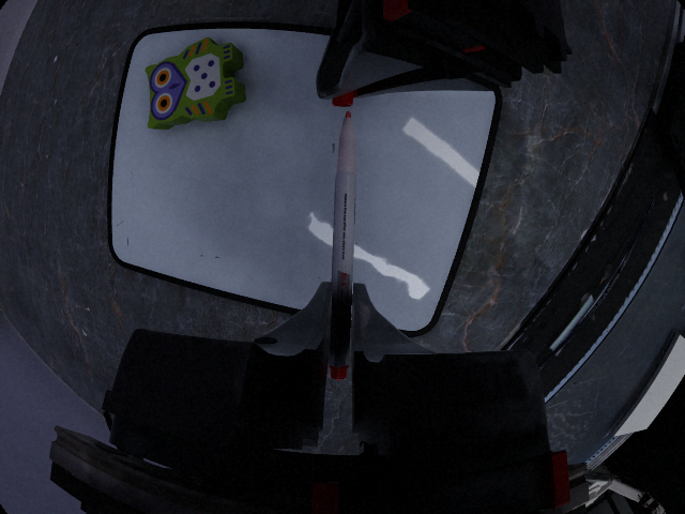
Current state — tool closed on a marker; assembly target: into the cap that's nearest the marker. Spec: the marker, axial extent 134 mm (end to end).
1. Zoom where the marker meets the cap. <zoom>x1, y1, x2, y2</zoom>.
<zoom>290, 80, 400, 190</zoom>
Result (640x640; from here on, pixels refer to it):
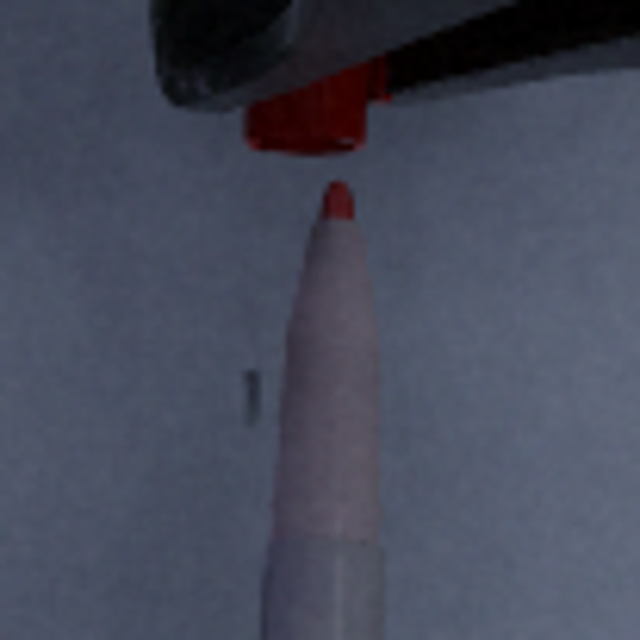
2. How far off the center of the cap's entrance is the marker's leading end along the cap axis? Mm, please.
3.8 mm
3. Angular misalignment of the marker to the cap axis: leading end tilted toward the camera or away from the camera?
Away
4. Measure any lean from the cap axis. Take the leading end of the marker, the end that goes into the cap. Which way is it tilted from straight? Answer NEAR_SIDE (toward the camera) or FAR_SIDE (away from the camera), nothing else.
FAR_SIDE
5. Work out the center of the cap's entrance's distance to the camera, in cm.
15.4 cm
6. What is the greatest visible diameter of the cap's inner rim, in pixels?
102 px
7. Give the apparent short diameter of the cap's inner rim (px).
17 px
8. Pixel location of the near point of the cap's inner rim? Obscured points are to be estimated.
(304, 136)
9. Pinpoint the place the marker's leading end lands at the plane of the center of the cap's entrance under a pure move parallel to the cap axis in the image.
(340, 139)
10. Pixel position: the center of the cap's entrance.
(304, 145)
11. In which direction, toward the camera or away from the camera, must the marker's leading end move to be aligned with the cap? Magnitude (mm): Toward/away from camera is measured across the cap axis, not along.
Can't tell exactly from this view: somewhere between 1.0 mm toward and 12.0 mm away. I'd look again from closer, or from another side.
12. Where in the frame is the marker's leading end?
(338, 182)
